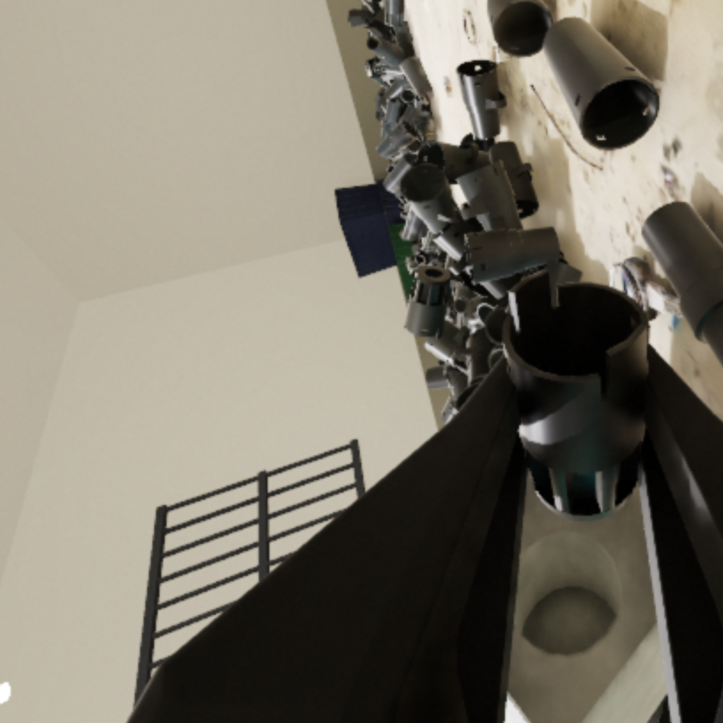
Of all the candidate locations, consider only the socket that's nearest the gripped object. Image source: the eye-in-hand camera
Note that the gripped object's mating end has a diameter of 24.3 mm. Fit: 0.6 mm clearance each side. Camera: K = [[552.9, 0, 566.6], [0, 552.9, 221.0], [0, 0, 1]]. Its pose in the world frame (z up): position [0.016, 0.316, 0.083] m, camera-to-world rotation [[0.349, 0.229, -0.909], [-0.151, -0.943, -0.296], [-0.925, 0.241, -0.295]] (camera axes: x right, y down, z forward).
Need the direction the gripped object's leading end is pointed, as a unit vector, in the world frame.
[-0.25, -0.97, 0.00]
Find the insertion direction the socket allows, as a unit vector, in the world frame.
[-0.24, -0.97, 0.00]
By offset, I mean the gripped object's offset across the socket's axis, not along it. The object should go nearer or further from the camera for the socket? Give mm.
Nearer, 5 mm.
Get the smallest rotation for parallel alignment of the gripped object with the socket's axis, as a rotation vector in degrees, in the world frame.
[0, 0, 0]
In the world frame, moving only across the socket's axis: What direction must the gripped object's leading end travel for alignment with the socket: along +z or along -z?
+z
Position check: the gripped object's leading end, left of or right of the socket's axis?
Right
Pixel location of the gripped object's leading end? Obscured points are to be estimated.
(584, 470)
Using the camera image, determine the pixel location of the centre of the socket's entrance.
(564, 588)
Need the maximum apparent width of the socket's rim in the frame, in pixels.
124 px
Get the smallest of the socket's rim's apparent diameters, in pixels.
113 px
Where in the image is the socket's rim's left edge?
(507, 594)
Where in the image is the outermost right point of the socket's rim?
(621, 581)
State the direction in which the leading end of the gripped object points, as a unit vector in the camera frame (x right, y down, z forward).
[0.06, 0.86, 0.51]
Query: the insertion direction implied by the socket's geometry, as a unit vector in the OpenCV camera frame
[0.06, 0.86, 0.51]
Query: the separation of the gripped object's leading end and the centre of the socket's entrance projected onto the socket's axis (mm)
33 mm
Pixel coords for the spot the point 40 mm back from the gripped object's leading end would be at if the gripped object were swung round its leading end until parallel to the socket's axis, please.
(574, 318)
